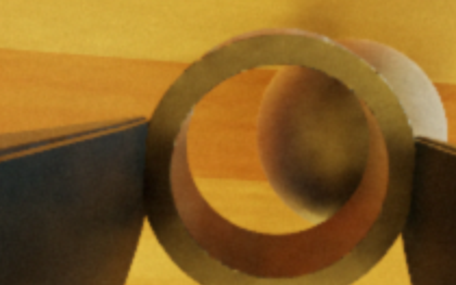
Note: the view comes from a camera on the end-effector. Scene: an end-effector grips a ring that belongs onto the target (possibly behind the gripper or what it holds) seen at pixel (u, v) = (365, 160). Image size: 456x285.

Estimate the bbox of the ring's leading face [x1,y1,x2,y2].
[160, 28, 394, 258]

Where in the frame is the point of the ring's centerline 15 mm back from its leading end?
(281, 172)

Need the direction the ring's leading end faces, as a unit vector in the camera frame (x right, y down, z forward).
[-0.08, -0.08, 0.99]

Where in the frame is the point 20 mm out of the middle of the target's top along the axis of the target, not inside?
(387, 202)

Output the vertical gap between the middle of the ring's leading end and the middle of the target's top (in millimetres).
1.3 mm

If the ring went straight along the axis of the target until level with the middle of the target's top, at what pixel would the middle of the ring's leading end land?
(279, 143)

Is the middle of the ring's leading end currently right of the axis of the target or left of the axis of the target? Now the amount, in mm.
left, 13.8 mm

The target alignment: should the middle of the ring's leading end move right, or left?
right

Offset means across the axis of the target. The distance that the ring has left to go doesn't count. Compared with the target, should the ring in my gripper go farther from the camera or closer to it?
It should go farther from the camera.
